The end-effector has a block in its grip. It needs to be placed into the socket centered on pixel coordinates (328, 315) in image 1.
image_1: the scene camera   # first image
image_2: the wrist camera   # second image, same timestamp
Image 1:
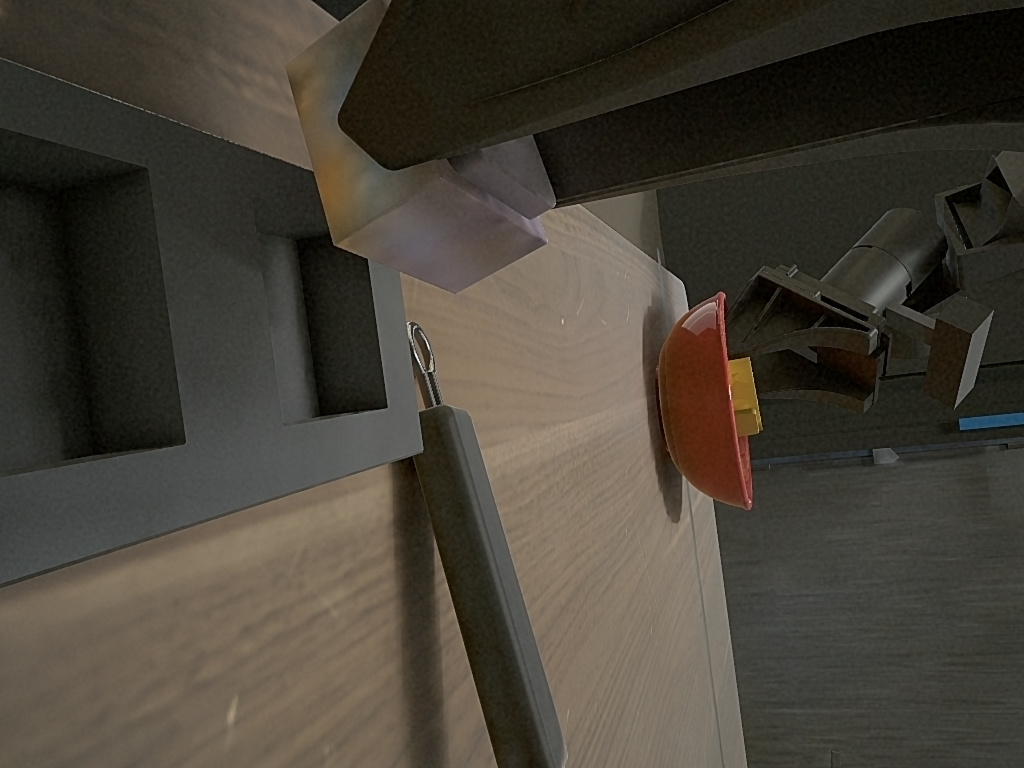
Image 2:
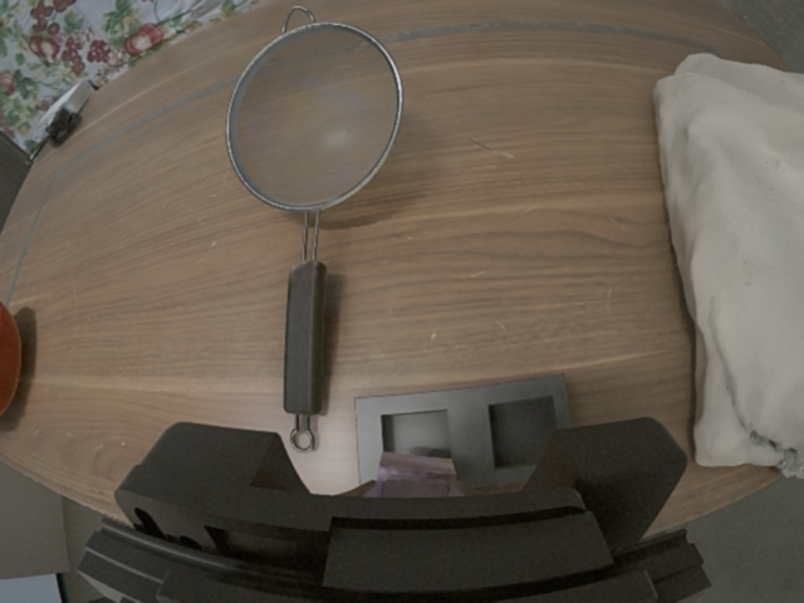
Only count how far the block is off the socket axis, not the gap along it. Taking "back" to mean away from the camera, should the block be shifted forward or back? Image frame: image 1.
forward
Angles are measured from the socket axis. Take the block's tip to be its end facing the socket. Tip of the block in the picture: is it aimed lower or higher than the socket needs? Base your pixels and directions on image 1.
lower
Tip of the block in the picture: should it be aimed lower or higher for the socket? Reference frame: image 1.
higher
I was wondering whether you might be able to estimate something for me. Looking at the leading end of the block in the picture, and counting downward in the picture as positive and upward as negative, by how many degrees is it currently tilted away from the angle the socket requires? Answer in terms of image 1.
+18°
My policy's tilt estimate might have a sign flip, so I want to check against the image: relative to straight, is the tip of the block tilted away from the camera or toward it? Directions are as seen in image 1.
The tip is tilted away from the camera.
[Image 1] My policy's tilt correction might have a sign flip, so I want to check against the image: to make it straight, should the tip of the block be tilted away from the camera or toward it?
The tip should be tilted toward the camera.
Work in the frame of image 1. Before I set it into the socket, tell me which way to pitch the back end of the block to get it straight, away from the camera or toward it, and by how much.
Away from the camera by 3°
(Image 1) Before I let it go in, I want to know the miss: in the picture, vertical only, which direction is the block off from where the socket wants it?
Up
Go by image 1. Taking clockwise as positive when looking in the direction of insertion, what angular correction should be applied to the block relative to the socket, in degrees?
-13°
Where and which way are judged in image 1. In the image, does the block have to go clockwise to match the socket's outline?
No.
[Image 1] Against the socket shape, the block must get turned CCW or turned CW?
CCW
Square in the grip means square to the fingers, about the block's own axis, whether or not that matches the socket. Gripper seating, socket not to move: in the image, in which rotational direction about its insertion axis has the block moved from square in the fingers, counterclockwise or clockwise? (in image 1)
Clockwise
